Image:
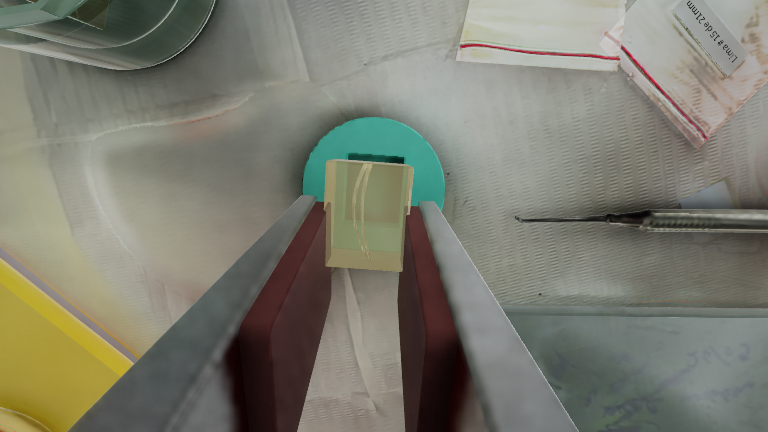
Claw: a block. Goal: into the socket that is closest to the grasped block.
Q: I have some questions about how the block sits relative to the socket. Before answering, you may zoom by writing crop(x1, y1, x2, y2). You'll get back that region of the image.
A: crop(280, 100, 470, 290)
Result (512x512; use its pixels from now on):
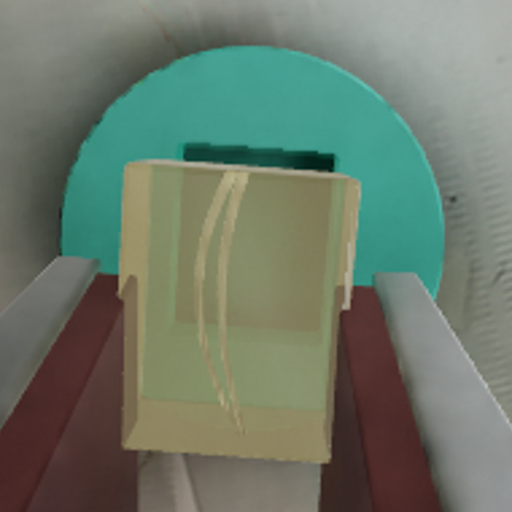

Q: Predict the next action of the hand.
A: It's lined up and straight, so slide it straight in.

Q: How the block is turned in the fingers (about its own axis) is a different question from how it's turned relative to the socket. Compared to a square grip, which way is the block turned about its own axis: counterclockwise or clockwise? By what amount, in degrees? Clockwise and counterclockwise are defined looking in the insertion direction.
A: clockwise, 2°

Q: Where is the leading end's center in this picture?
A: (240, 288)

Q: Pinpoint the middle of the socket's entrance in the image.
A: (251, 246)

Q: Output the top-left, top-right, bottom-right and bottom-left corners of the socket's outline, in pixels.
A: (176, 141), (339, 153), (322, 347), (166, 335)

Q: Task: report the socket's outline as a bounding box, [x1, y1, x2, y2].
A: [166, 141, 339, 347]

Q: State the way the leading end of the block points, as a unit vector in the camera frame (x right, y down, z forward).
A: [0.00, -0.17, 0.98]

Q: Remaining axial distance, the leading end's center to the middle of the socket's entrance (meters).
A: Unclear when looking along the axis: roughly 0.0270 to 0.0390 m. A side view would help.

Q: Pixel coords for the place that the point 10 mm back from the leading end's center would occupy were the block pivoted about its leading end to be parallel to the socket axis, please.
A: (235, 310)

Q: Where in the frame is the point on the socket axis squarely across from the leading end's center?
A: (239, 290)

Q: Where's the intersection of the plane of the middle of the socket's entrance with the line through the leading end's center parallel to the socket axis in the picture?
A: (252, 244)
